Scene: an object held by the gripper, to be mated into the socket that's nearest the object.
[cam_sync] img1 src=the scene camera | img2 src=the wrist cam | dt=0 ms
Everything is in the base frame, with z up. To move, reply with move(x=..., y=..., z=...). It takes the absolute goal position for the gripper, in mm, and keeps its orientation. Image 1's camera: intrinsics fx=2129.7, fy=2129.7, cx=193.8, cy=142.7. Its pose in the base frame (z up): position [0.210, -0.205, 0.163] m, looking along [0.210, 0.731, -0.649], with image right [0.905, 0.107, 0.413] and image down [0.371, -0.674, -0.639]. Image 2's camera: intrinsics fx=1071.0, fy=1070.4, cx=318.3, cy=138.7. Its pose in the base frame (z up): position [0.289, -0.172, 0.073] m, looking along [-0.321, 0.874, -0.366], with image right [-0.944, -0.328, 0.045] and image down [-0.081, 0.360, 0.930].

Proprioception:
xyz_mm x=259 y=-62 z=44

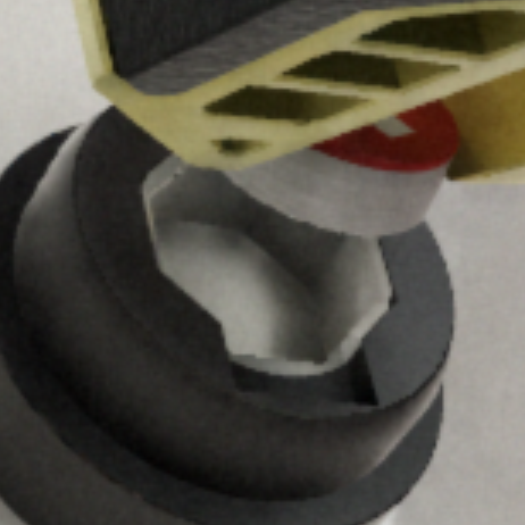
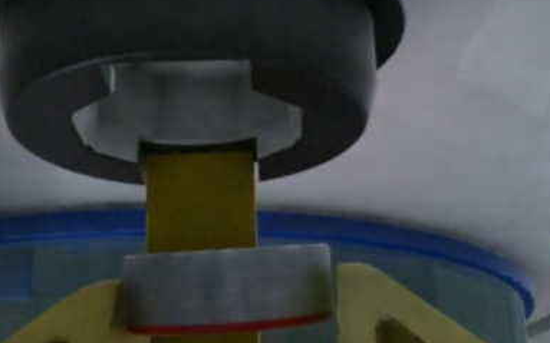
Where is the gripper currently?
x=259 y=-62 z=44

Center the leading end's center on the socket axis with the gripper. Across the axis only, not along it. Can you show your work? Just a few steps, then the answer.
Now at x=259 y=-62 z=44
Move by x=3 y=4 z=0
x: 259 + 3 = 262
y: -62 + 4 = -58
z: 44 + 0 = 44
Answer: move(x=262, y=-58, z=44)

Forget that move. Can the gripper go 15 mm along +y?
move(x=259, y=-47, z=44)
